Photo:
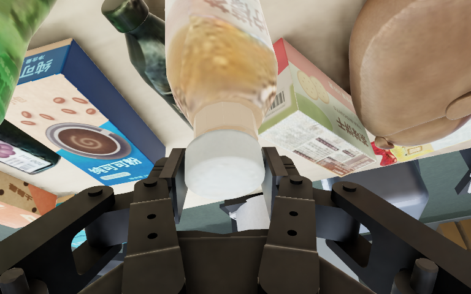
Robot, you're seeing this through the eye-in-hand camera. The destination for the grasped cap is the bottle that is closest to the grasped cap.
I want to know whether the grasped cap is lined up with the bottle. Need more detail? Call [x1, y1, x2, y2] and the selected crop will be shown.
[150, 70, 290, 210]
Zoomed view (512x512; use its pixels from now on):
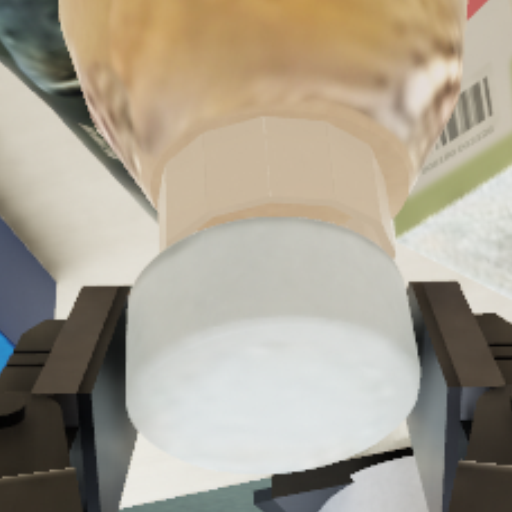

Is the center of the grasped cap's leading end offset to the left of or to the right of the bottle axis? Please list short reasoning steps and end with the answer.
Leading end at [267, 305], bottle at [278, 266]
Gap along the axis ≈ 4.9 mm
Pushed straight on, it lands at [265, 275]
Its miss has a component of 13.9 px to the left
Scale that way ≈ 7.06 px/mm
Offset = 13.9 / 7.06 = 2.0 mm
Answer: Left

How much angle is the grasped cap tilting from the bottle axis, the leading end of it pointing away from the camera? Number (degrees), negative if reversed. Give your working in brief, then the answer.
If it were straight, the grasped cap would be seen about 59° from end-on
It's seen about 53° from end-on
Its tail end leans 59 - 53 = 6° nearer to the camera, so its leading end points further from the camera
Answer: 6
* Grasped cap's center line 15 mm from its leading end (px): [274, 395]
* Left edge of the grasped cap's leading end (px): [127, 316]
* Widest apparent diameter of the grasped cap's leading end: 277 px
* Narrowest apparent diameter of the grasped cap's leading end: 166 px
